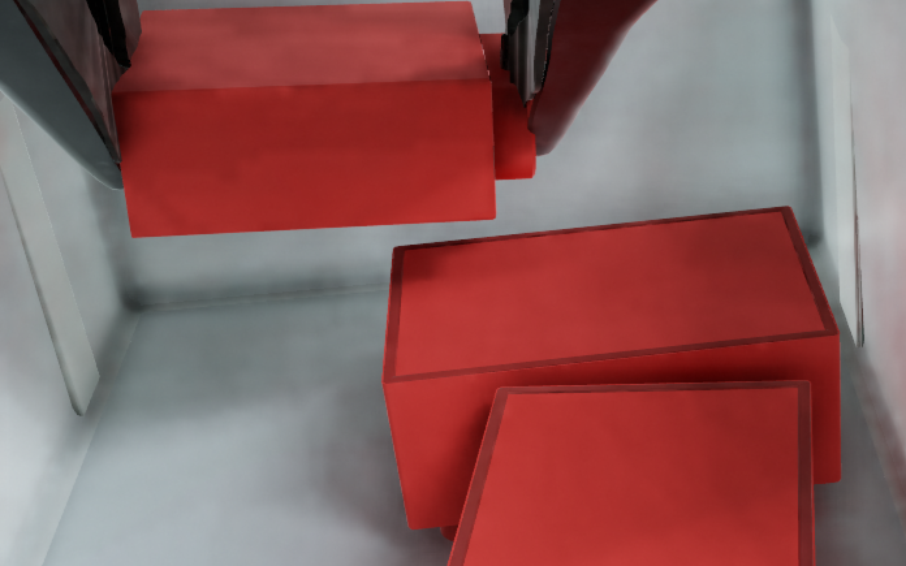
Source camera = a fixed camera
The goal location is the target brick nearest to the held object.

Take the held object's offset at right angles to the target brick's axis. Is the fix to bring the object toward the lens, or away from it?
Toward the lens, 16 mm.

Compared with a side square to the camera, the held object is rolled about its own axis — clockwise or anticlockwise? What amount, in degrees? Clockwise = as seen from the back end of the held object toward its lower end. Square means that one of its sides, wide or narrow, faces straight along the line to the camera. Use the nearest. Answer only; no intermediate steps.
clockwise, 3°

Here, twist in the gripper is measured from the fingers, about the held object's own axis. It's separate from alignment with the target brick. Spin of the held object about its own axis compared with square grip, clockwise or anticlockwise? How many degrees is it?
clockwise, 1°

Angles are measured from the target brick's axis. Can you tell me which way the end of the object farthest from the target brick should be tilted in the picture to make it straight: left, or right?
Left

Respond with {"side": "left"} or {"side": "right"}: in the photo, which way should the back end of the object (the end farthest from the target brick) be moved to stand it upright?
{"side": "left"}

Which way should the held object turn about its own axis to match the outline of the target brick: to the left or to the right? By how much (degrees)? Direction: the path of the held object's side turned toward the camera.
left, 4°

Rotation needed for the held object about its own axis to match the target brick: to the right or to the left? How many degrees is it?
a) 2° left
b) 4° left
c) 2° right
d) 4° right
b

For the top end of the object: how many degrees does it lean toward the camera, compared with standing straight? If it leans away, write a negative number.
-3°

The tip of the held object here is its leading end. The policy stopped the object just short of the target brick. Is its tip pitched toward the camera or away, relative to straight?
Its tip is pitched toward the camera.
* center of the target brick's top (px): [602, 286]
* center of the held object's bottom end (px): [319, 177]
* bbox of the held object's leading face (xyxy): [131, 125, 497, 240]
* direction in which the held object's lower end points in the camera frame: [-0.01, 0.88, 0.48]
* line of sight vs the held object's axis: 70°
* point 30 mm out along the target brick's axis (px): [577, 27]
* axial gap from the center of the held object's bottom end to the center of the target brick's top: 10 mm
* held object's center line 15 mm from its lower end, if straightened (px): [295, 52]
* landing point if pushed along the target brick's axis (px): [334, 257]
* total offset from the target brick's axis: 34 mm
